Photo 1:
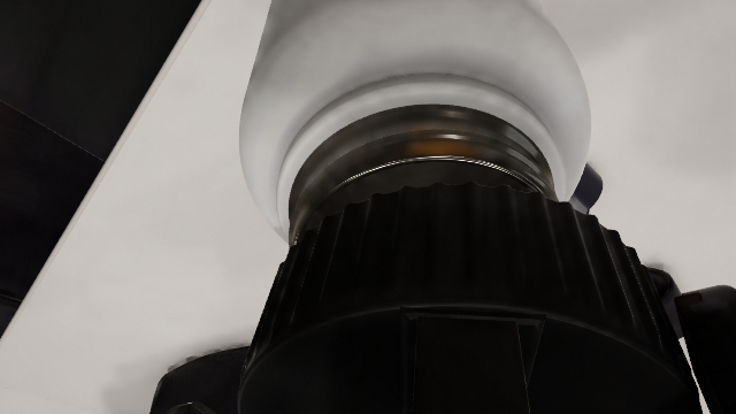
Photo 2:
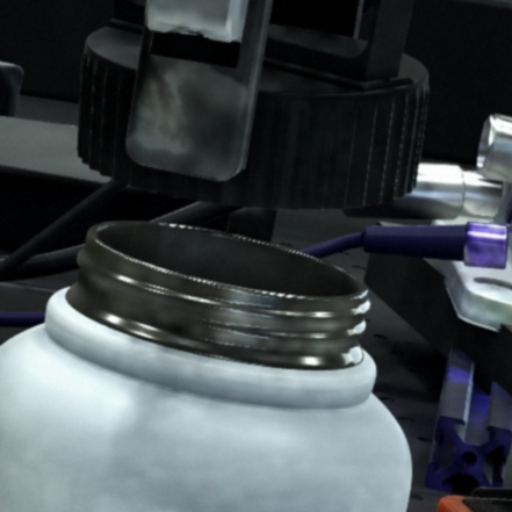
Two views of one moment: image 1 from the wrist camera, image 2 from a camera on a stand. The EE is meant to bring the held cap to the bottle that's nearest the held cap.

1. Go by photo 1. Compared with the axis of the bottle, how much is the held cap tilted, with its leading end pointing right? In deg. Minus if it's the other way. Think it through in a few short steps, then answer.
Leading end at x=454, y=324
10 mm back along its center line: x=455, y=371
If it were straight, that would be at x=462, y=373
The difference has a component of 6.7 px left
At about 5.85 px/mm, that's 6.7 / 5.85 = 1.1 mm
Its tail end leans asin(1.1 / 10) = 6° that way, so its leading end points right
=> 6
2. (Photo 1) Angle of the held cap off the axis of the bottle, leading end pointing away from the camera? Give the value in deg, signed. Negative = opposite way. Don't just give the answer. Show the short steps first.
Leading end at x=454, y=324
10 mm back along its center line: x=455, y=371
If it were straight, that would be at x=462, y=373
The difference has a component of 1.8 px toward the camera
At about 2.97 px/mm, that's 1.8 / 2.97 = 0.6 mm
Its tail end leans asin(0.6 / 10) = 3° that way, so its leading end points away from the camera
=> 3
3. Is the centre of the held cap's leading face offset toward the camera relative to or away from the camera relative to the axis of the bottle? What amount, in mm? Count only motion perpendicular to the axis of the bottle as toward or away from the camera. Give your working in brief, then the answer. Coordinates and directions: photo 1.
Photo 1: leading end at x=454, y=324, bottle at x=426, y=262
Photo 2: leading end at x=246, y=168, bottle at x=228, y=258
Let g be the gap along the axis, d the offset away from photo 1's camera, and s the offset to the right in photo 1
s ≈ 3.7 mm
In photo 1 it looks 11.9 mm out along the axis: 0.76 g + 0.65 d - 0.01 s = 11.9
In photo 2 it looks 18.4 mm out along the axis: 0.98 g - 0.09 d + 0.16 s = 18.4
Solving: g = 17.9 mm, d = -2.6 mm
=> toward, 2.6 mm
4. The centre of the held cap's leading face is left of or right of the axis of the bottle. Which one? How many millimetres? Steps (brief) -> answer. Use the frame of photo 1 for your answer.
Leading end at x=454, y=324, bottle at x=426, y=262
Gap along the axis ≈ 17.8 mm
Pushed straight on, it lands at x=442, y=252
Its miss has a component of 17.6 px right
Scale that way ≈ 4.74 px/mm
Offset = 17.6 / 4.74 = 3.7 mm
=> right, 3.7 mm
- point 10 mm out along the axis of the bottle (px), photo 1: x=431, y=300
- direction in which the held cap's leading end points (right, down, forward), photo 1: [0.10, -0.65, 0.75]
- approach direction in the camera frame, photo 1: [-0.02, -0.68, 0.73]
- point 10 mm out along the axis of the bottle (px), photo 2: x=239, y=209
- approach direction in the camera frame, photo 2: [-0.21, 0.96, 0.18]
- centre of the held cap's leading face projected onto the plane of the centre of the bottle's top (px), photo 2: x=228, y=253
